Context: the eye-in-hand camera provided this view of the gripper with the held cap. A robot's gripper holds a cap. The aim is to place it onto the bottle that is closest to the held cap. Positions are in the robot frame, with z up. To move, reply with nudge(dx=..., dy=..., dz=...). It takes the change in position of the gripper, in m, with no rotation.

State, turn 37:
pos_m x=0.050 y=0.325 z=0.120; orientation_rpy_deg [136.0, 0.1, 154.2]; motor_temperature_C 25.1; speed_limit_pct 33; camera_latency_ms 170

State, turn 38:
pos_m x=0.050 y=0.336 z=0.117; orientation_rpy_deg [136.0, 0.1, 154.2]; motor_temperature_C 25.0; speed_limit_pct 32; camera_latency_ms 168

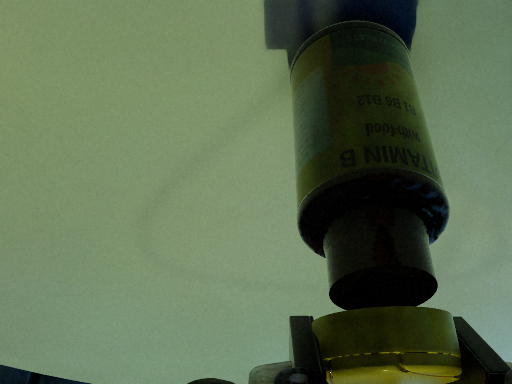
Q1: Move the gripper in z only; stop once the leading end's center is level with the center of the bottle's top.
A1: nudge(dx=0.000, dy=0.000, dz=-0.010)

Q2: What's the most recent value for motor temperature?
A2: 25.0 C
